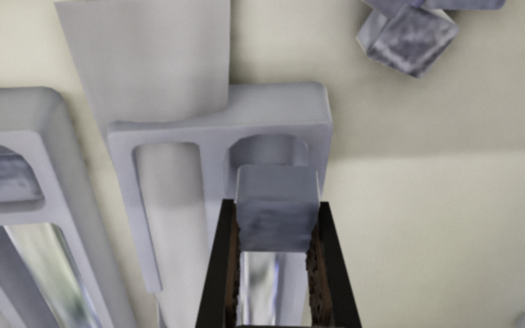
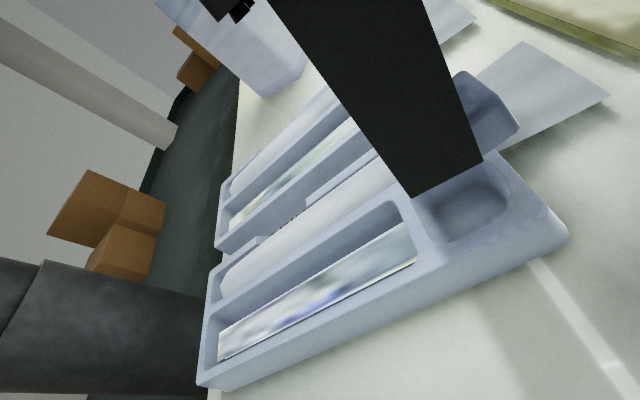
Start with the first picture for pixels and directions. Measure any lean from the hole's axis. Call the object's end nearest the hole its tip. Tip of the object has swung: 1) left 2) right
2
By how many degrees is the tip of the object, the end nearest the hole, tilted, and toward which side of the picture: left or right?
8° to the right
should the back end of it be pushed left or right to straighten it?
right
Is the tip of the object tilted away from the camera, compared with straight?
No
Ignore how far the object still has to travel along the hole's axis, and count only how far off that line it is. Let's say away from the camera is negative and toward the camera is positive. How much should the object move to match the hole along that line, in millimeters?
-16.7 mm
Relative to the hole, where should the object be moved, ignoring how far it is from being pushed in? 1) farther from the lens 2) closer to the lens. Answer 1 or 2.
1
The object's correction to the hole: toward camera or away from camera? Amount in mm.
Away from camera, 16.7 mm.
